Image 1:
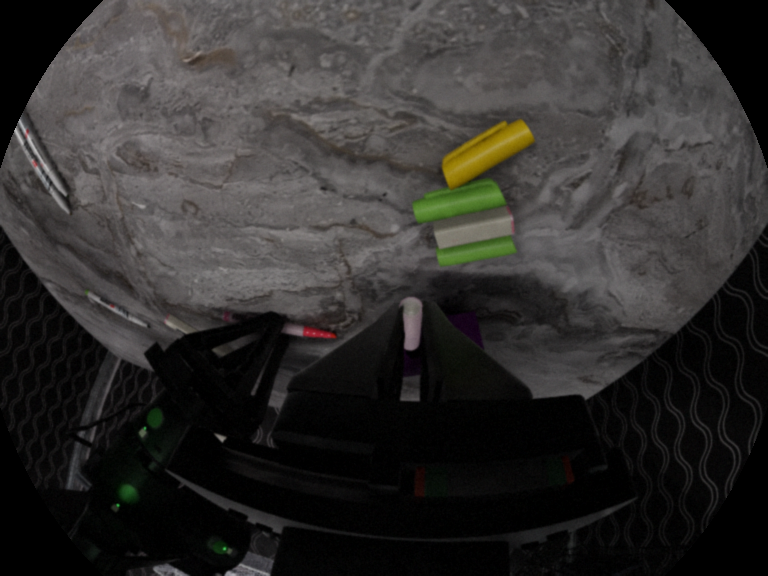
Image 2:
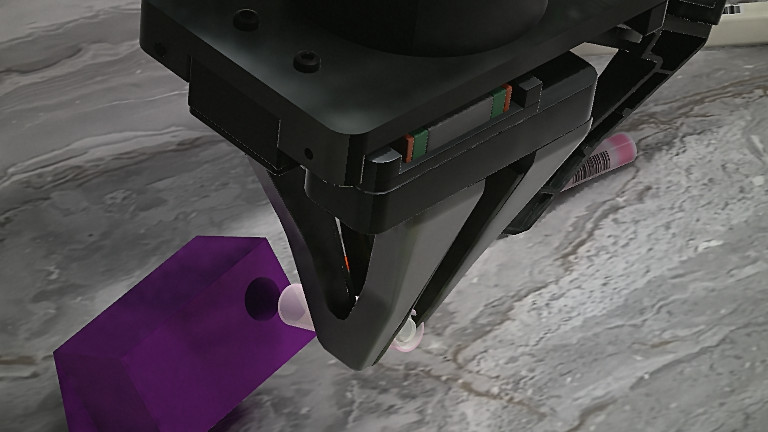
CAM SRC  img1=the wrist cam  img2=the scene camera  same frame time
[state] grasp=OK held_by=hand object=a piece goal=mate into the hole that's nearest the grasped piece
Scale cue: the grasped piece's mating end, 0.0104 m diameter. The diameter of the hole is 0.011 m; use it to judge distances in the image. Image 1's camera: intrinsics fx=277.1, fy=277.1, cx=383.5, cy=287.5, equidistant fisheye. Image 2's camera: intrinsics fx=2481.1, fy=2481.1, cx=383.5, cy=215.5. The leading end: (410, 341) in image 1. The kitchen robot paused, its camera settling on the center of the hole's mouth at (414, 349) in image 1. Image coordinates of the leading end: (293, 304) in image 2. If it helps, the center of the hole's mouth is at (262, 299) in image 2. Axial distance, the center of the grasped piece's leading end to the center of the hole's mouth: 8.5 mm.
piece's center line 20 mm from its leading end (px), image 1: (410, 327)
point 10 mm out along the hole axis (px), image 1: (414, 345)
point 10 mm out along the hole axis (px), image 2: (287, 300)
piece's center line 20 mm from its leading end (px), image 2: (348, 316)
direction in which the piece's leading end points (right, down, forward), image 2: [-0.67, -0.12, 0.73]
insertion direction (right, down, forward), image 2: [-0.64, -0.01, 0.77]
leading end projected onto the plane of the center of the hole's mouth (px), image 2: (272, 302)
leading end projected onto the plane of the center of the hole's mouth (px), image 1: (410, 345)
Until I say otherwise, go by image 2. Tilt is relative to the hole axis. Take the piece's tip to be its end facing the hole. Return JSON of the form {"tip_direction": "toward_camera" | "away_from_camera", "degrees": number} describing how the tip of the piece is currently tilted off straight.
{"tip_direction": "toward_camera", "degrees": 4}
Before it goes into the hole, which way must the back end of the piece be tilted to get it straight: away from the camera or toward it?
The back end must be tilted 4° toward the camera.
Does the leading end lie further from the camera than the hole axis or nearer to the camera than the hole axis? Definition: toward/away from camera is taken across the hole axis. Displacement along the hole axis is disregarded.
further
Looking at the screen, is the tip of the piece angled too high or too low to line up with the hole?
Too high
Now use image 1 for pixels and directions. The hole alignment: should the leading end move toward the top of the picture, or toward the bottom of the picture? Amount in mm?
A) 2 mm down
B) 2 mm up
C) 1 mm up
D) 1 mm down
A
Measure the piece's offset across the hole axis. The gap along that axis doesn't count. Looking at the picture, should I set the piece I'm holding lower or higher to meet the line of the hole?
lower
